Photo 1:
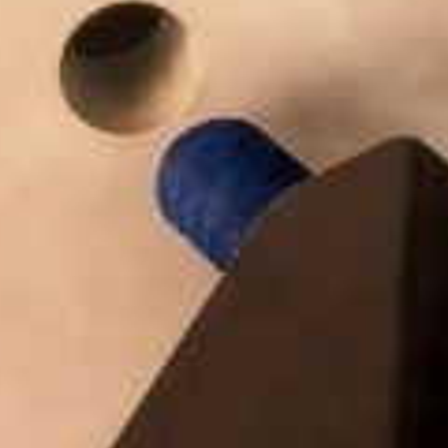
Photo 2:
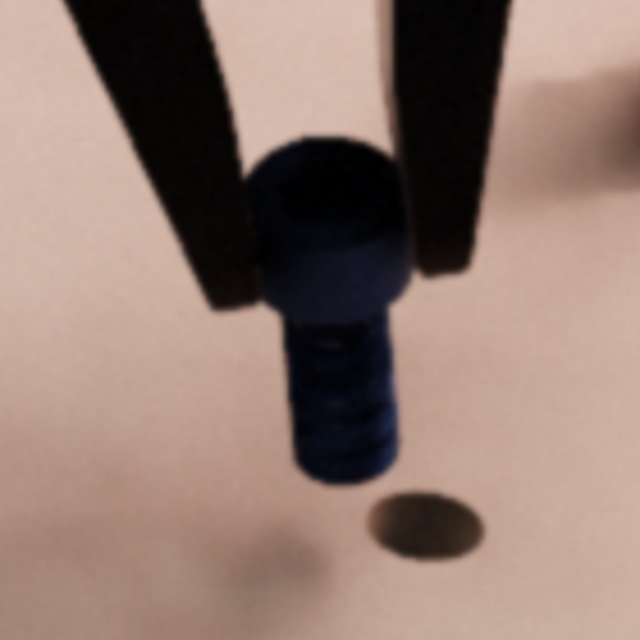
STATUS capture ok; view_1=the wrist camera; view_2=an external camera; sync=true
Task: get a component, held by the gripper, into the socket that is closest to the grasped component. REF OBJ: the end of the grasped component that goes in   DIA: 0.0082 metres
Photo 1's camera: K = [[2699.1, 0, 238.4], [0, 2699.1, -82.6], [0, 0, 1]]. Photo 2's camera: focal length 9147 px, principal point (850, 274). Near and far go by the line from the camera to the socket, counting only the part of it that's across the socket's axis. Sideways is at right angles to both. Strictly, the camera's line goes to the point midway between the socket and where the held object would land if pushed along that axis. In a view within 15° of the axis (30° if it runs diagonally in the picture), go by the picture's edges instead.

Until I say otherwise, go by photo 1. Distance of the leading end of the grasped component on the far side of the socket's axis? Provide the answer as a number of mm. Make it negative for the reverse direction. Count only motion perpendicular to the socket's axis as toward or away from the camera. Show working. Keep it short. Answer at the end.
Photo 1: leading end at (212, 174), socket at (130, 69)
Photo 2: leading end at (347, 453), socket at (424, 525)
Let g be the gap along the axis, d the offset away from photo 1's camera, and s the offset to the right in photo 1
s ≈ 2.2 mm
In photo 1 it looks 8.1 mm out along the axis: 0.38 g + 0.93 d - 0.02 s = 8.1
In photo 2 it looks 4.7 mm out along the axis: 0.82 g + 0.14 d - 0.56 s = 4.7
Solving: g = 6.2 mm, d = 6.2 mm
Answer: 6.2
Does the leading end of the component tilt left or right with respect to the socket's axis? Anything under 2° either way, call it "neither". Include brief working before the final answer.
Leading end at (212, 174)
10 mm back along its center line: (279, 235)
If it were straight, that would be at (240, 240)
The difference has a component of 37.4 px right
At about 16.76 px/mm, that's 37.4 / 16.76 = 2.2 mm
Its rear end leans asin(2.2 / 10) = 13° that way, so its leading end points left
Answer: left
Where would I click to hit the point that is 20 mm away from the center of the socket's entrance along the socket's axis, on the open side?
(179, 192)
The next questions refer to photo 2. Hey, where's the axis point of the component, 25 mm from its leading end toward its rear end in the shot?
(330, 219)
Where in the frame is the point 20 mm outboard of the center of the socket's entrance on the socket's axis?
(452, 311)
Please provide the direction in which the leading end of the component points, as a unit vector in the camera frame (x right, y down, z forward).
[0.01, 0.71, 0.70]
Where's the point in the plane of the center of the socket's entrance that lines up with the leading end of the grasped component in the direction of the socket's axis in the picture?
(339, 519)
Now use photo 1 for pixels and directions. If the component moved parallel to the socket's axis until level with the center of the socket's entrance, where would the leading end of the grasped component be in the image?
(196, 137)
